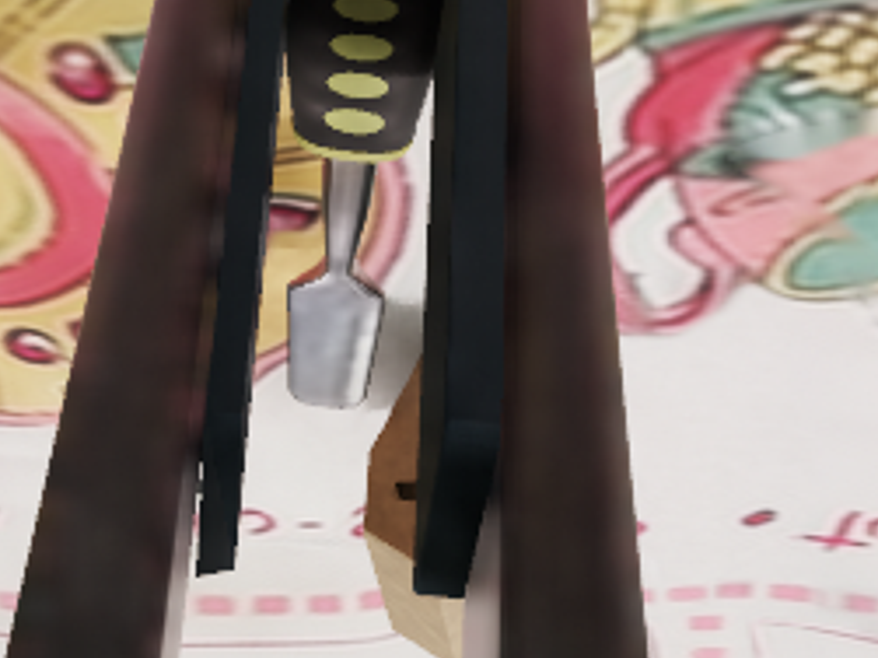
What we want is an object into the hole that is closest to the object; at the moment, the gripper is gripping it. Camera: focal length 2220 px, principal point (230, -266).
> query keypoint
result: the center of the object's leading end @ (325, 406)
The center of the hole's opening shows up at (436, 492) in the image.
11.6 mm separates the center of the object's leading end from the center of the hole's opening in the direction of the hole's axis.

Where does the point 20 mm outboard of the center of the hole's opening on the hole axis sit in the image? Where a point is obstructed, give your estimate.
(411, 389)
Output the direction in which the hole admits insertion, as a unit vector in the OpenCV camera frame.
[0.17, 0.69, 0.71]
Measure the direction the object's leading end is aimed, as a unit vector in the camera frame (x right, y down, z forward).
[-0.02, 0.68, 0.73]
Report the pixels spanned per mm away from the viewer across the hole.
10.2
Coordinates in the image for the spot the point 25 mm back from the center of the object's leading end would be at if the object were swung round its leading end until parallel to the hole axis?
(282, 264)
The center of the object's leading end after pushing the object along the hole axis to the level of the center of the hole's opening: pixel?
(342, 464)
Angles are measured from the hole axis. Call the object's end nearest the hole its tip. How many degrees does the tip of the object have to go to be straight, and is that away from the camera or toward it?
3°, toward the camera
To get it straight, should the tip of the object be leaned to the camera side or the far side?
Lean it 3° to the camera side.
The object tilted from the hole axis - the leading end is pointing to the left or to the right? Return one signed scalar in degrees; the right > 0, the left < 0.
-10
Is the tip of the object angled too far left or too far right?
Too far left
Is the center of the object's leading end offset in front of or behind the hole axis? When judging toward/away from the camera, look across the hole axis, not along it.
behind
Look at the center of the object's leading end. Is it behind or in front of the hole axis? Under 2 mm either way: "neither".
behind
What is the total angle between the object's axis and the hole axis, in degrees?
11
